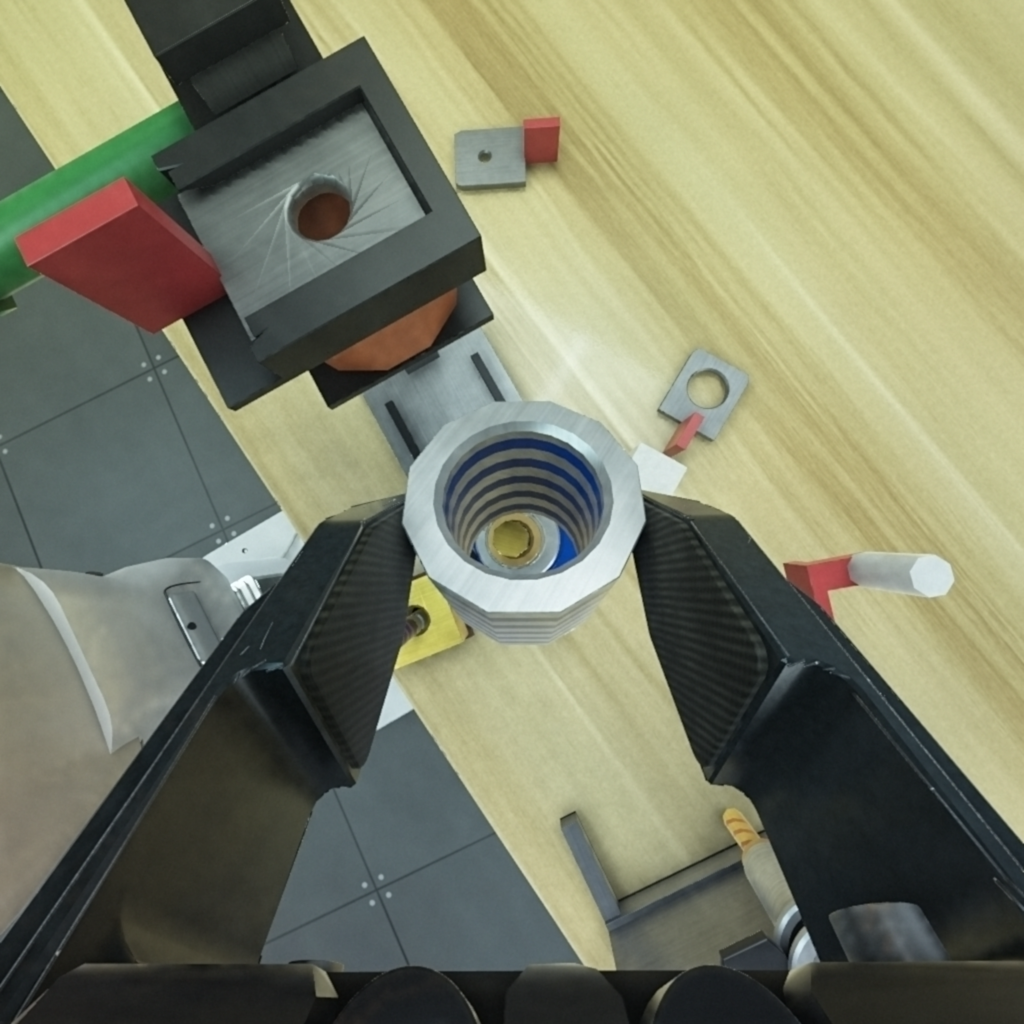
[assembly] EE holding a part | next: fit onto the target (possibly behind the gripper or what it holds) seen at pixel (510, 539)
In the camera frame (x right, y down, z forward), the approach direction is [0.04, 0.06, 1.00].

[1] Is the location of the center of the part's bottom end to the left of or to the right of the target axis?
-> right

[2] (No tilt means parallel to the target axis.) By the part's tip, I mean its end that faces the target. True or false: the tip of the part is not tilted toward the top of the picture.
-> True

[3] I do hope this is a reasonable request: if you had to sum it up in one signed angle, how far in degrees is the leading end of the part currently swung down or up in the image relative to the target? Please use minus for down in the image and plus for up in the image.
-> -22°

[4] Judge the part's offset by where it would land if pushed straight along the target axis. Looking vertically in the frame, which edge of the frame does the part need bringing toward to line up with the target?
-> The top edge

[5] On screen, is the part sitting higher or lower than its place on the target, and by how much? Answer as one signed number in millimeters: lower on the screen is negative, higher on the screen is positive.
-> -7.1 mm

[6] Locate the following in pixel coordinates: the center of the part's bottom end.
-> (523, 563)

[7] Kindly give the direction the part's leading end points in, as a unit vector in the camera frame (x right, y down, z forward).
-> [0.03, 0.43, 0.90]

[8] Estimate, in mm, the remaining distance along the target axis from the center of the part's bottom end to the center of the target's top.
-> Unclear when looking along the axis: about 6 to 20 mm. A look from the side would settle it.

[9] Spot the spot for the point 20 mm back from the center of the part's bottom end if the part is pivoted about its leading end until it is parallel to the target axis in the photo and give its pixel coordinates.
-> (522, 569)

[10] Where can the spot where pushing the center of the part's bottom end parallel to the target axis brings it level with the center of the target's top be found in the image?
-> (523, 561)
